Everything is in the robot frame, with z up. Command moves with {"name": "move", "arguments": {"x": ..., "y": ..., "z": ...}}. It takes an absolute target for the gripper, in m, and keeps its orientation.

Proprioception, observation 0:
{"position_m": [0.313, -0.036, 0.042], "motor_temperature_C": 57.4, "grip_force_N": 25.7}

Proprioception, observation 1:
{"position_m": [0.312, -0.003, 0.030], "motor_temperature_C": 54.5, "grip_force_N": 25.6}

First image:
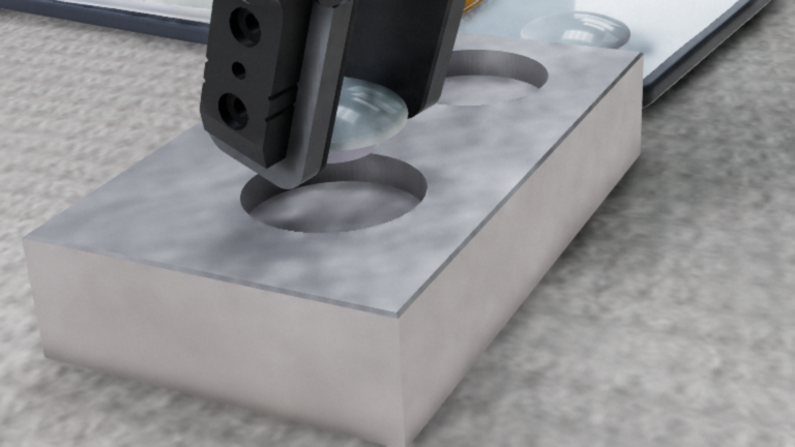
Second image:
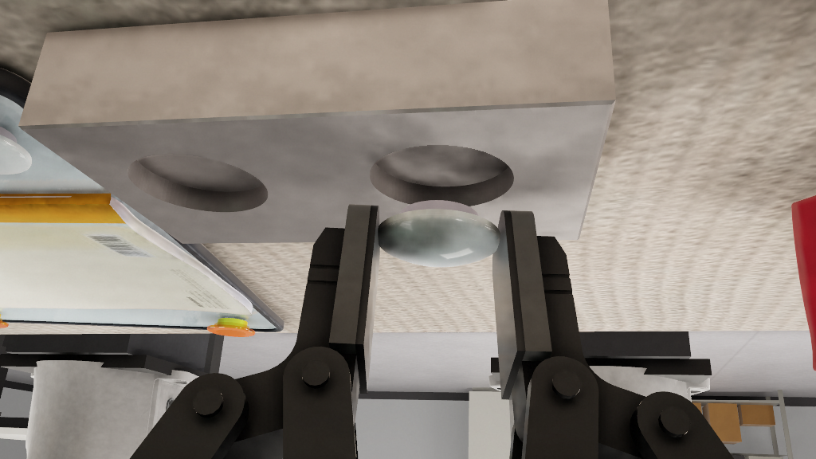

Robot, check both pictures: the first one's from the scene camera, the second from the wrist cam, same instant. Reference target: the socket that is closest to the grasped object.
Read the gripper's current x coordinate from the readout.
0.312

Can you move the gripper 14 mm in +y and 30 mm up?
{"name": "move", "arguments": {"x": 0.312, "y": 0.011, "z": 0.060}}

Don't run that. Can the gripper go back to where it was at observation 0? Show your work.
Now at [0.312, -0.003, 0.030]
Move by [0.001, -0.033, 0.012]
x: 0.312 + 0.001 = 0.313
y: -0.003 - 0.033 = -0.036
z: 0.030 + 0.012 = 0.042
So: {"name": "move", "arguments": {"x": 0.313, "y": -0.036, "z": 0.042}}

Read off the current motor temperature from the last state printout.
54.5 C
